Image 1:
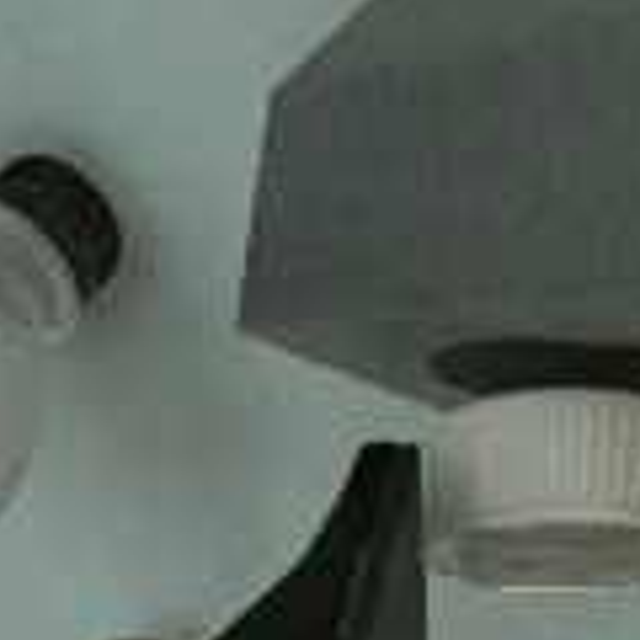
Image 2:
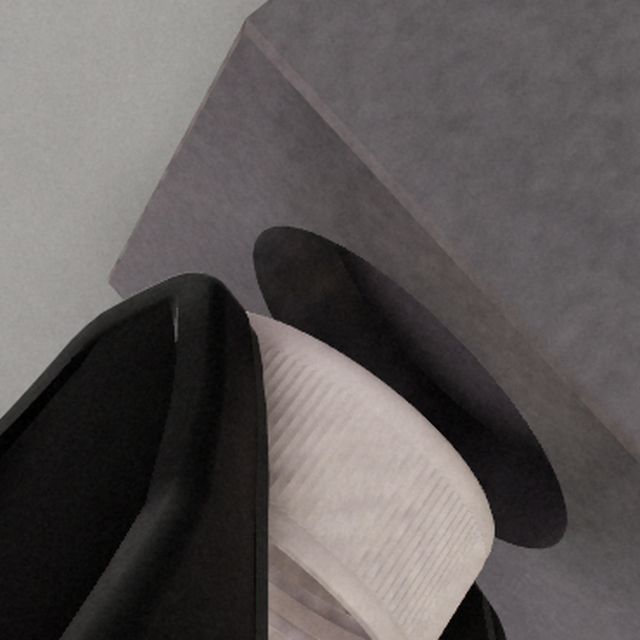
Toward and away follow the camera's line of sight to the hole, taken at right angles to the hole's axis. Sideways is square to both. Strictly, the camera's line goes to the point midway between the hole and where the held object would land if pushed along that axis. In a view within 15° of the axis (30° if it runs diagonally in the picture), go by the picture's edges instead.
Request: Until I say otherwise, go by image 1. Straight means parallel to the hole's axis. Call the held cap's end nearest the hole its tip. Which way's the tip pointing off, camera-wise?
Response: Away from the camera.

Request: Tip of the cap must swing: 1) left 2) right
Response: 2

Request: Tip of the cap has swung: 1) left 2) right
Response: 1

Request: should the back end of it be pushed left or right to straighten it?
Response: left

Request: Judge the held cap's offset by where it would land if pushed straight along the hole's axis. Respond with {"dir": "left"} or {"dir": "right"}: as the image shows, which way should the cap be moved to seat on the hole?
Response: {"dir": "right"}

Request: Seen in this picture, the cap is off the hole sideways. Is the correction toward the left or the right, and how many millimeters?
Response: Toward the right, 1.6 mm
